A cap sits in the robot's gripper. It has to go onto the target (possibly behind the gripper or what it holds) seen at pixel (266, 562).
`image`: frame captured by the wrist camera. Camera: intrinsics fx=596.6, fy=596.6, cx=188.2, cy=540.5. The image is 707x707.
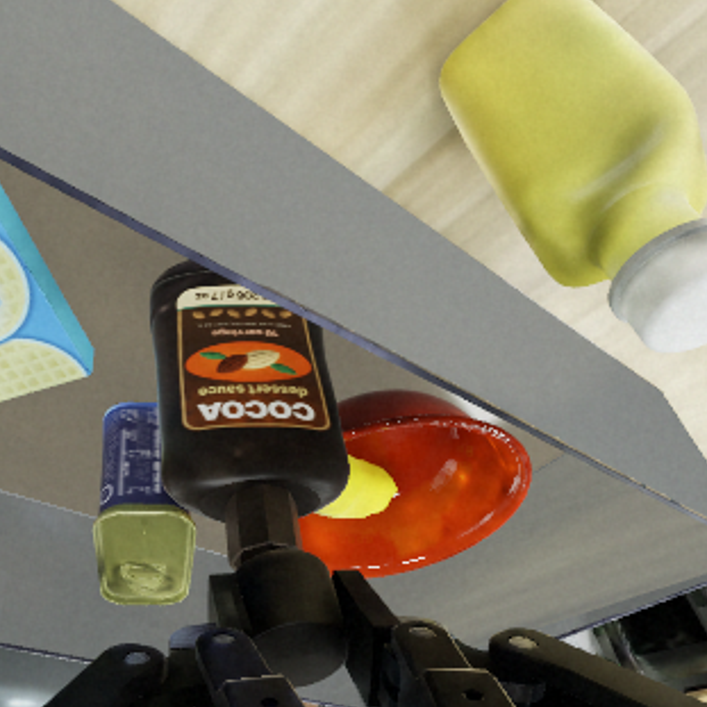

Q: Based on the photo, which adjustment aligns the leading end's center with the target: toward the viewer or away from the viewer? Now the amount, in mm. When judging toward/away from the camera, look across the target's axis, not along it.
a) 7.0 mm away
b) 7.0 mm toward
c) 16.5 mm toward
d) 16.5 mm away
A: d
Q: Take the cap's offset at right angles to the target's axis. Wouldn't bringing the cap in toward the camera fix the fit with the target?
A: No
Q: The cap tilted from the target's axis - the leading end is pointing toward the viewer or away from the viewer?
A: away
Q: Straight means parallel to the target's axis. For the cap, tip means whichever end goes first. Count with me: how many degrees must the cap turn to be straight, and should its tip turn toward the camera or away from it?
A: 14 degrees, toward the camera.
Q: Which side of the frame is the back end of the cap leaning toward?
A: Right
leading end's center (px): (278, 585)
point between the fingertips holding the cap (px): (280, 603)
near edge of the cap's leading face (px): (273, 548)
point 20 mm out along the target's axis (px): (273, 616)
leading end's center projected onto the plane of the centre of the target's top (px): (272, 534)
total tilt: 14°
